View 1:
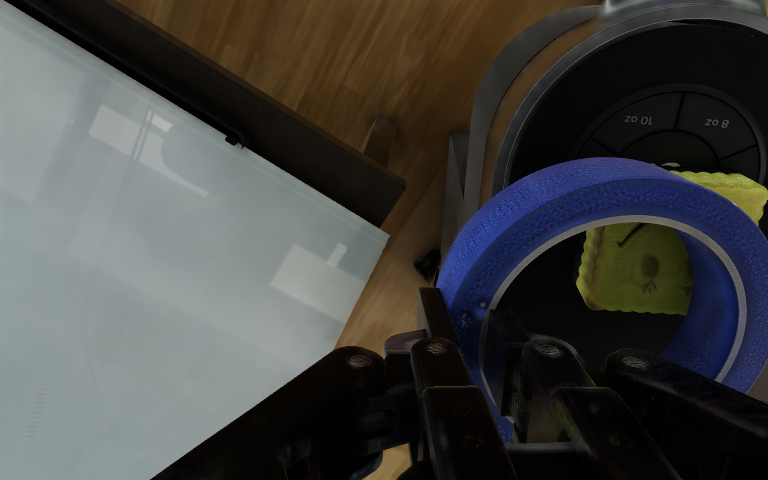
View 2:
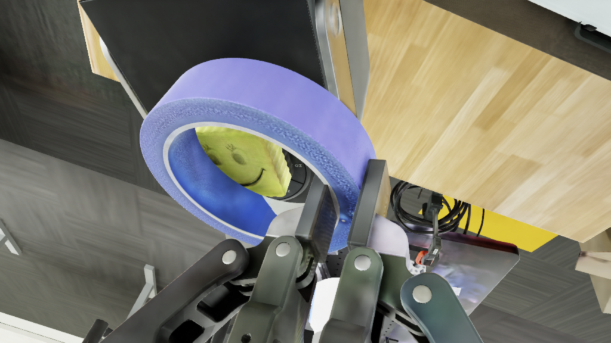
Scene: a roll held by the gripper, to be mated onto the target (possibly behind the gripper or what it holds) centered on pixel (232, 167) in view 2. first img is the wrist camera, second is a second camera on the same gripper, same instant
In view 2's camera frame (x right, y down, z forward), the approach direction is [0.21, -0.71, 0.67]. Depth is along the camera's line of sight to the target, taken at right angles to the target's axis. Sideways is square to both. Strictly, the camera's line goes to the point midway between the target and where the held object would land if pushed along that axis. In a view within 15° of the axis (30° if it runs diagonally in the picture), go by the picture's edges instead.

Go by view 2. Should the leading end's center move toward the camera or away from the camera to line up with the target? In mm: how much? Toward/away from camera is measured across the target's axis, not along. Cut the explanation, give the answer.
Away, 31.8 mm

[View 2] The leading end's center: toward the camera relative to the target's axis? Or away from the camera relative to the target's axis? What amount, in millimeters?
Toward, 31.8 mm

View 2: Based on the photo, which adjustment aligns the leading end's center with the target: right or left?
Left

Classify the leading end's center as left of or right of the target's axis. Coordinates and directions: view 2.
Right

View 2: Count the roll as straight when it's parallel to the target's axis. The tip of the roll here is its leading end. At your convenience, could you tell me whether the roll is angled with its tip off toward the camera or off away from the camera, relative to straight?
Toward

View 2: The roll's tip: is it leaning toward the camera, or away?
toward

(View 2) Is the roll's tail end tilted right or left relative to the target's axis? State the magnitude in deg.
Left, 3°

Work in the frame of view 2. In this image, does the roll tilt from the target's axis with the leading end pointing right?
Yes

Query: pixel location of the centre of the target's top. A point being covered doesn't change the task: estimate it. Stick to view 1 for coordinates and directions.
[672, 252]

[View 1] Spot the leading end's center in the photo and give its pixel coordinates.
[580, 304]

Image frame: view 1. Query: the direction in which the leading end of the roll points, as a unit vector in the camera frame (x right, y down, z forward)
[-0.03, -0.36, 0.93]

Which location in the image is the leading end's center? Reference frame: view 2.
[269, 153]

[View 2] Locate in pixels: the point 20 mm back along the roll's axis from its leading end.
[253, 185]

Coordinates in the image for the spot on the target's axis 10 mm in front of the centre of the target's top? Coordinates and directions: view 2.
[225, 180]

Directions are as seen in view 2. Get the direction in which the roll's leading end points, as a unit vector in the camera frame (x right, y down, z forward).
[0.30, -0.74, 0.60]

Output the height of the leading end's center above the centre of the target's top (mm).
8.5 mm

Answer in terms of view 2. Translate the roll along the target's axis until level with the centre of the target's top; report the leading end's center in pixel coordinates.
[274, 141]

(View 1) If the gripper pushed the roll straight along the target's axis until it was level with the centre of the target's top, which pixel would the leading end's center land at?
[574, 291]

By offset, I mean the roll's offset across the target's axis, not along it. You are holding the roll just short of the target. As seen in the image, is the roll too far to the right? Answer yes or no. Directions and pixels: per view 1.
No

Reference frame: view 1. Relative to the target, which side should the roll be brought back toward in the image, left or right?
Right
